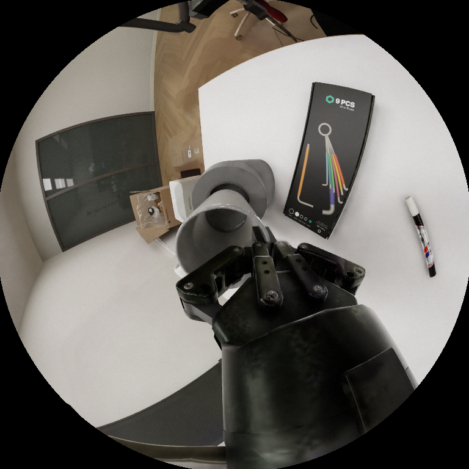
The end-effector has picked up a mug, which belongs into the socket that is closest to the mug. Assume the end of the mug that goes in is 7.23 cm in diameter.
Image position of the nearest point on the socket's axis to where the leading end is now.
(226, 211)
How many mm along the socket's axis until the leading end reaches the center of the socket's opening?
Hard to tell at this size: about 6 to 35 mm. A closer look would settle it.
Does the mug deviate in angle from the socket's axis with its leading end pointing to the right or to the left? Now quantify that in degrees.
left, 2°
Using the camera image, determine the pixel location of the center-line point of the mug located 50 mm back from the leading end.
(225, 222)
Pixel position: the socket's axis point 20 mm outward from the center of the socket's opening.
(227, 209)
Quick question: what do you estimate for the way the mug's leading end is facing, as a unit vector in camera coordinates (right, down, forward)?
[-0.02, -0.41, 0.91]
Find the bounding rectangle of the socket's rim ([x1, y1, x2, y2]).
[207, 183, 249, 221]
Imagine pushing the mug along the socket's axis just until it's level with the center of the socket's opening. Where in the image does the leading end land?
(228, 203)
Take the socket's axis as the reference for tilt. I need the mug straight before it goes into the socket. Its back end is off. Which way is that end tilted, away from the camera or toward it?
Toward the camera.
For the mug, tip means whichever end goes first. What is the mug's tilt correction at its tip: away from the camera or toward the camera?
The tip needs 14° toward the camera.
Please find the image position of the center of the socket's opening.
(228, 203)
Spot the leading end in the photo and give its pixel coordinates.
(226, 211)
